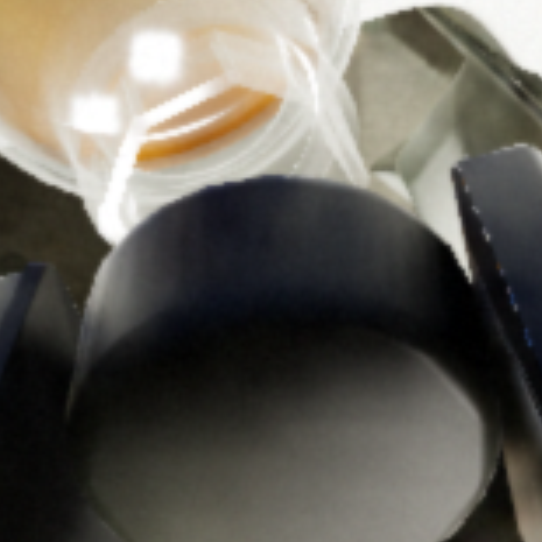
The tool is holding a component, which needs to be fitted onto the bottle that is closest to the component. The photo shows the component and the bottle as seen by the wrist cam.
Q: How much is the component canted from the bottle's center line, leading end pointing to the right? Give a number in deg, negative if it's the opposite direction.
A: +14

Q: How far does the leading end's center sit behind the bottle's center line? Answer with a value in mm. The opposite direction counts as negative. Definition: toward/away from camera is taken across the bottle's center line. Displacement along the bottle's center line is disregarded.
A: +3

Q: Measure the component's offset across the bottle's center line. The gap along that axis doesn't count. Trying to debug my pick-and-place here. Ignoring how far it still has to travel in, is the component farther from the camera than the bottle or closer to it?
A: Farther

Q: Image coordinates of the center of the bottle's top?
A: x=236, y=198

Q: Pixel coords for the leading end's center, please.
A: x=282, y=344

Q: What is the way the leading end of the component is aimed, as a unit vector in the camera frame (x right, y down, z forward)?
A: [-0.04, -0.58, 0.81]

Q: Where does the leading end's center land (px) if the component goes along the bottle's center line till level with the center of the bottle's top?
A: x=231, y=226

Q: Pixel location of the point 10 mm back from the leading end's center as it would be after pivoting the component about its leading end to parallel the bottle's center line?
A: x=321, y=435

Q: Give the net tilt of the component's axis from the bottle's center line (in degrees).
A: 15
